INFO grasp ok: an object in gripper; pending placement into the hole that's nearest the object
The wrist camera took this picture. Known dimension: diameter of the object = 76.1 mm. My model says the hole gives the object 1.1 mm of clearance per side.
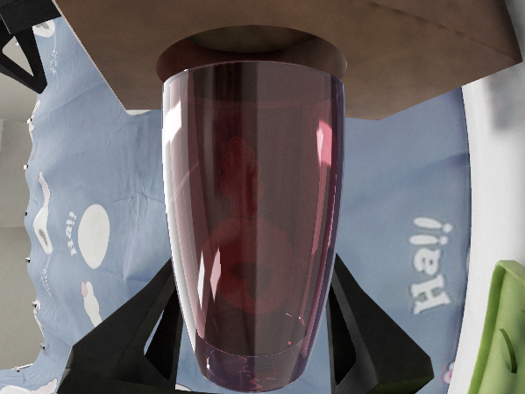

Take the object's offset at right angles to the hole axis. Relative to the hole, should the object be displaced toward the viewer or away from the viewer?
Toward the viewer

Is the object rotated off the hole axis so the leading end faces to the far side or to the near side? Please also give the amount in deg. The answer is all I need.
5° to the near side

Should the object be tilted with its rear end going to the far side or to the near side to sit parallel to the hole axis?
near side

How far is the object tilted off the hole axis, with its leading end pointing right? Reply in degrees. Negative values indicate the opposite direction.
1
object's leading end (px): (253, 91)
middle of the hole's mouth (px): (251, 73)
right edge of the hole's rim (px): (343, 75)
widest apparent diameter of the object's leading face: 182 px
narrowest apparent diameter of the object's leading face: 49 px
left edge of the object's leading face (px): (165, 93)
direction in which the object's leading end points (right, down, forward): [0.00, -1.00, -0.06]
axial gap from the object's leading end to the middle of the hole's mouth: 0.0061 m
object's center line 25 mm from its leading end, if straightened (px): (254, 148)
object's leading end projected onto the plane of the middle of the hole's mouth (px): (253, 77)
